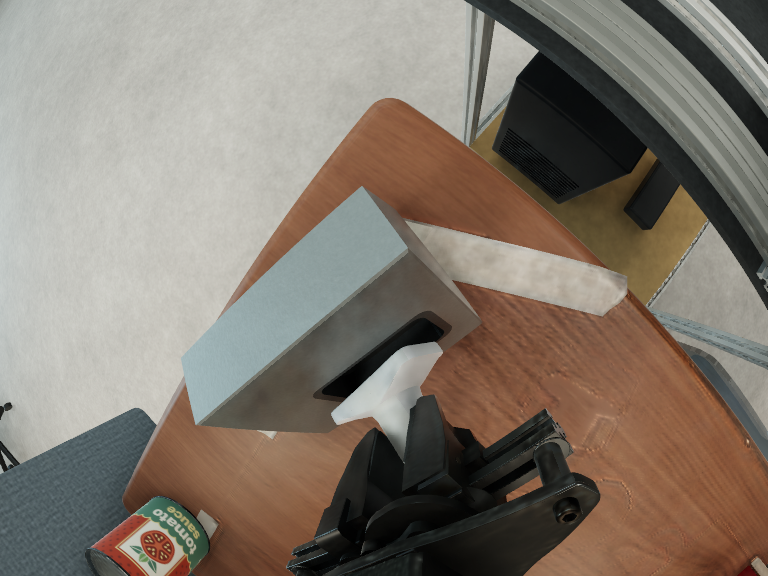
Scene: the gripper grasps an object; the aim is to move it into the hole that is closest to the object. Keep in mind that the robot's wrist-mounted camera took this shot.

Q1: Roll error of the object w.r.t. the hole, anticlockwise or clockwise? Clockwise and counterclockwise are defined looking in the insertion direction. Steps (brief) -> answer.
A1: Across its leading end, its midline runs from (348, 409) to (421, 342)
Matched to the hole, that would run from (337, 412) to (430, 342)
So it's rolled about 17° anticlockwise
=> anticlockwise

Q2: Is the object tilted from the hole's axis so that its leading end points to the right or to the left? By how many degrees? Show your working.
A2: Leading end at (381, 379)
10 mm back along its center line: (395, 400)
If it were straight, that would be at (393, 401)
The difference has a component of 1.6 px to the right
At about 2.61 px/mm, that's 1.6 / 2.61 = 0.6 mm
Its tail end leans asin(0.6 / 10) = 3° that way, so its leading end points to the left
=> 3° left

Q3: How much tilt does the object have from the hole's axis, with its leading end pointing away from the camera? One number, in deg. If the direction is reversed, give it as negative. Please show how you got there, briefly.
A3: Leading end at (381, 379)
10 mm back along its center line: (395, 400)
If it were straight, that would be at (393, 401)
The difference has a component of 0.8 px further from the camera
At about 0.75 px/mm, that's 0.8 / 0.75 = 1.1 mm
Its tail end leans asin(1.1 / 10) = 6° that way, so its leading end points nearer to the camera
=> -6

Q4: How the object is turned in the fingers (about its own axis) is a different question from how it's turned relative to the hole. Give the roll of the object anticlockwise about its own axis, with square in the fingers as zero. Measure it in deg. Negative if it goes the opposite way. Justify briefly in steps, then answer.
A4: Across its leading end, its midline runs from (348, 409) to (421, 342)
Square in the fingers, that would run from (340, 411) to (428, 342)
So it's rolled about 12° anticlockwise
=> 12
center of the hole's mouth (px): (384, 362)
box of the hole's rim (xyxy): [316, 314, 447, 399]
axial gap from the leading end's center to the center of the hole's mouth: 5.6 mm
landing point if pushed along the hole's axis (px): (375, 368)
